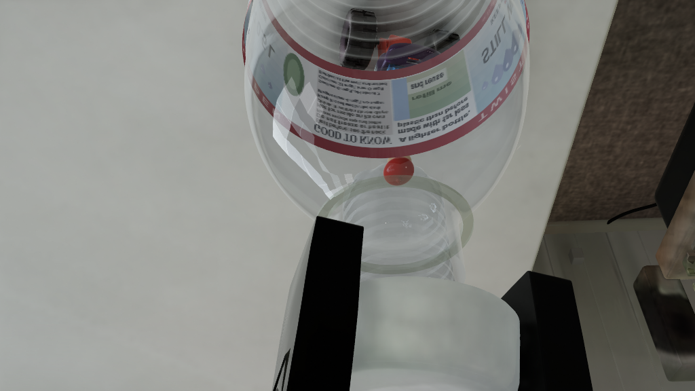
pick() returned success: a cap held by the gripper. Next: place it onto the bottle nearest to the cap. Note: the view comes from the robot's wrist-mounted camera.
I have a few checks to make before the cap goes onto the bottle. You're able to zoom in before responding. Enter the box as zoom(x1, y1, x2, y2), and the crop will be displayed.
zoom(240, 41, 590, 391)
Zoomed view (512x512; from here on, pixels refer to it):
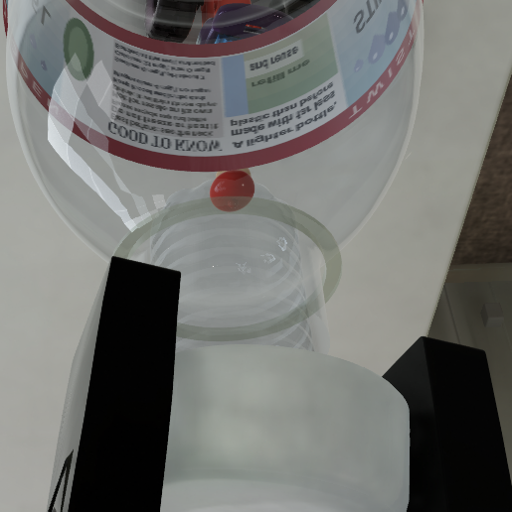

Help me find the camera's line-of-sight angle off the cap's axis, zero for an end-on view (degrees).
68°

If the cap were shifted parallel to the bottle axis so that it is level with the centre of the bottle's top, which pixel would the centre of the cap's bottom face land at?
[260, 337]

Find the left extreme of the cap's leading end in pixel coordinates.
[132, 392]

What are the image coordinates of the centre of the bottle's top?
[229, 350]

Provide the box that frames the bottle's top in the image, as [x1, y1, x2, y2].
[131, 291, 331, 399]

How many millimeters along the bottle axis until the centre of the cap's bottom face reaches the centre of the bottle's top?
8 mm

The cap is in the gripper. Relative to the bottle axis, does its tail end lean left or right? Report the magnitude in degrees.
Left, 8°

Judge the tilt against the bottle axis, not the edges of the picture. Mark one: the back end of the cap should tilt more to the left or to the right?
right

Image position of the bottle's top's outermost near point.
[223, 290]

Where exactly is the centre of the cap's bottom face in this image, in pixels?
[266, 402]

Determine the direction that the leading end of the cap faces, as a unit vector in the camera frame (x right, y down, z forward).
[0.13, -0.83, 0.54]

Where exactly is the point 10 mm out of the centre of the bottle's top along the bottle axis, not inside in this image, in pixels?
[235, 431]

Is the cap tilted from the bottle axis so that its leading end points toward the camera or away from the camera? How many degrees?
Toward, 7°

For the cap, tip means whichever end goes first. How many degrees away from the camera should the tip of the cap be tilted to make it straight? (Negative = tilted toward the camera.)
7°

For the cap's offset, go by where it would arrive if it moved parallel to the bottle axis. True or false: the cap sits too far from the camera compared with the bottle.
False

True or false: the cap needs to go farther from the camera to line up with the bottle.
True

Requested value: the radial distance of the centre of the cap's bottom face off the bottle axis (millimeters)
4 mm

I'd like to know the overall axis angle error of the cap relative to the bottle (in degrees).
11°
